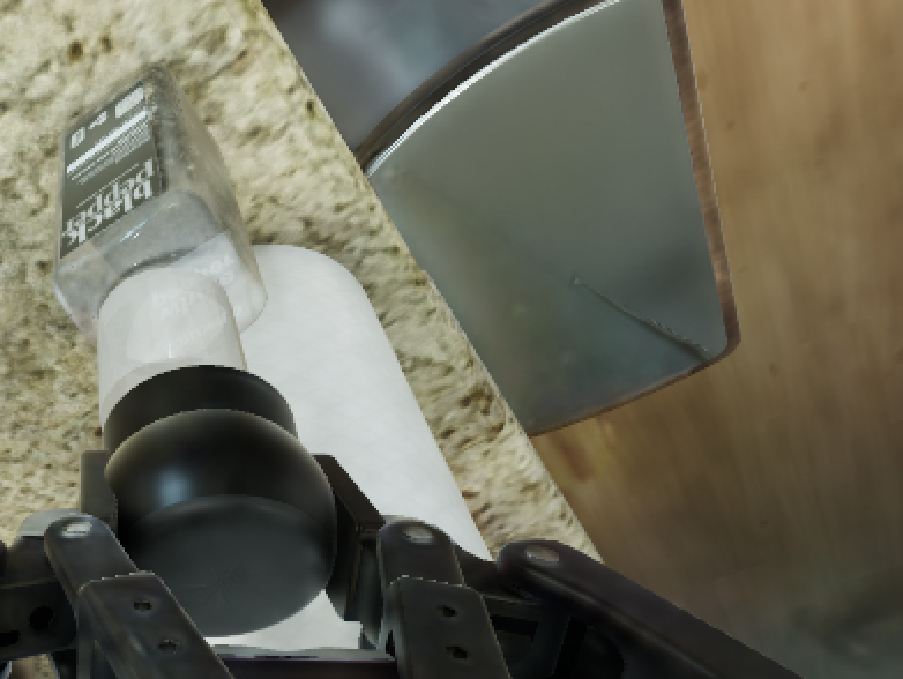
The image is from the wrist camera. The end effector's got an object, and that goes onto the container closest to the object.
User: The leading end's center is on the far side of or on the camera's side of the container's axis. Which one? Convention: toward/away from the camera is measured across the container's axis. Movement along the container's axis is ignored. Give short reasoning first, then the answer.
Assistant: Leading end at (196, 440), container at (177, 416)
Gap along the axis ≈ 14.1 mm
Pushed straight on, it lands at (190, 402)
Its miss has a component of 12.3 px towards the camera
Scale that way ≈ 2.69 px/mm
Offset = 12.3 / 2.69 = 4.6 mm
Answer: camera's side

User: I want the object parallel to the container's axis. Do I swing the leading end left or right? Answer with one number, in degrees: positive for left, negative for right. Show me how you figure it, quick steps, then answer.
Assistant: Leading end at (196, 440)
30 mm back along its center line: (211, 533)
If it were straight, that would be at (212, 538)
The difference has a component of 0.3 px left
At about 4.64 px/mm, that's 0.3 / 4.64 = 0.1 mm
Its tail end leans asin(0.1 / 30) = 0° that way
Answer: 0
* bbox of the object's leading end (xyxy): [101, 363, 294, 505]
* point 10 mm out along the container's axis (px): (180, 443)
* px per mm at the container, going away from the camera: 2.6
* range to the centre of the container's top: 19.5 cm
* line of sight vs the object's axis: 43°
